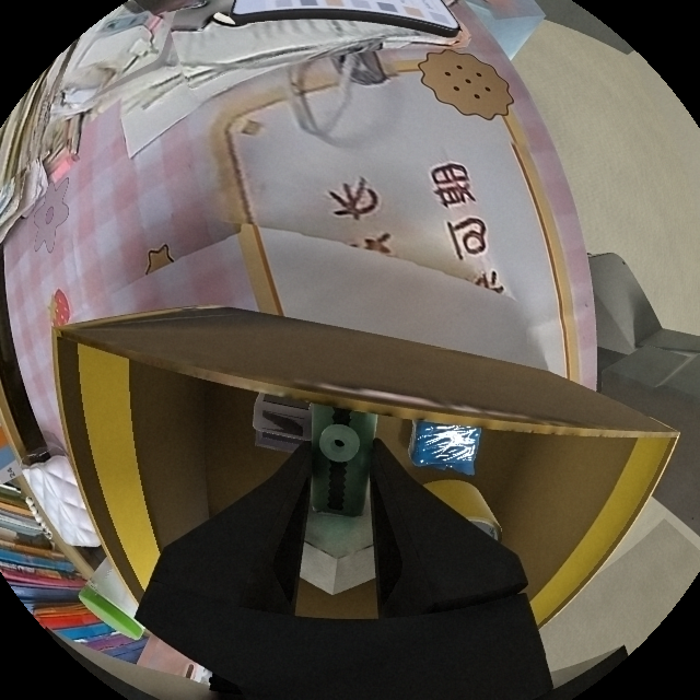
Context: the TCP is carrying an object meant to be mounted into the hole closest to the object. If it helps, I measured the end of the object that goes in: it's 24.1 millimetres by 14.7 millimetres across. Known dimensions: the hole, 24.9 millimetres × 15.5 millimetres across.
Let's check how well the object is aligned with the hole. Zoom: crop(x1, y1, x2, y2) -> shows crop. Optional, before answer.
crop(270, 370, 470, 570)
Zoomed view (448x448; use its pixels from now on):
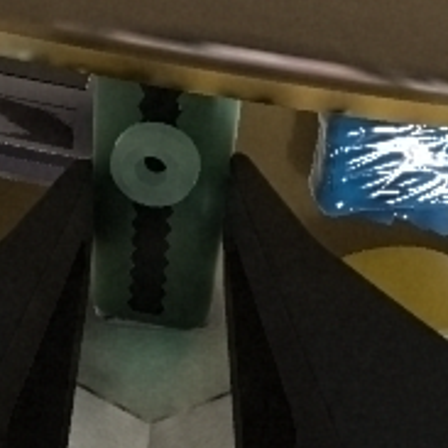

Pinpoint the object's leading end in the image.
(152, 309)

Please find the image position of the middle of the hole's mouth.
(155, 302)

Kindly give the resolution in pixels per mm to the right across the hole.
4.8

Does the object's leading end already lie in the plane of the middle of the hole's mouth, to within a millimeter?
yes

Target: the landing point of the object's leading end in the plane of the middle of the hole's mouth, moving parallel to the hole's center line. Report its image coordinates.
(152, 311)

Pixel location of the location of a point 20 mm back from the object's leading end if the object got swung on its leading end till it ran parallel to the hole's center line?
(160, 235)

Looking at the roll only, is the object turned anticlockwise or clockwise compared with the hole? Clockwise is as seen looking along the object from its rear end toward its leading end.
clockwise

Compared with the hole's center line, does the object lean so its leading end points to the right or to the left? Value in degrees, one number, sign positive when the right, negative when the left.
1

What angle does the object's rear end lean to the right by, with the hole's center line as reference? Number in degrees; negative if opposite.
-1

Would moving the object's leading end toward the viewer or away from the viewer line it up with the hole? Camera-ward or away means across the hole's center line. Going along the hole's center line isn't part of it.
away

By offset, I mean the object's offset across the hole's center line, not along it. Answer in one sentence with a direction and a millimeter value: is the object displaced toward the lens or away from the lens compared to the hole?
It is displaced 2.9 mm toward the lens.

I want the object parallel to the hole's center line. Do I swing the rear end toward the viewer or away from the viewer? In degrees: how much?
toward, 1°

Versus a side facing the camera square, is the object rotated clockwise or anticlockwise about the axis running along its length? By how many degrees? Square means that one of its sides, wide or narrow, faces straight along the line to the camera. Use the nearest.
clockwise, 10°

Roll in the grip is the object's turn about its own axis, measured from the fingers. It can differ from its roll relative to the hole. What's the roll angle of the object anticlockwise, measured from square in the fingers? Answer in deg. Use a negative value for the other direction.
-11
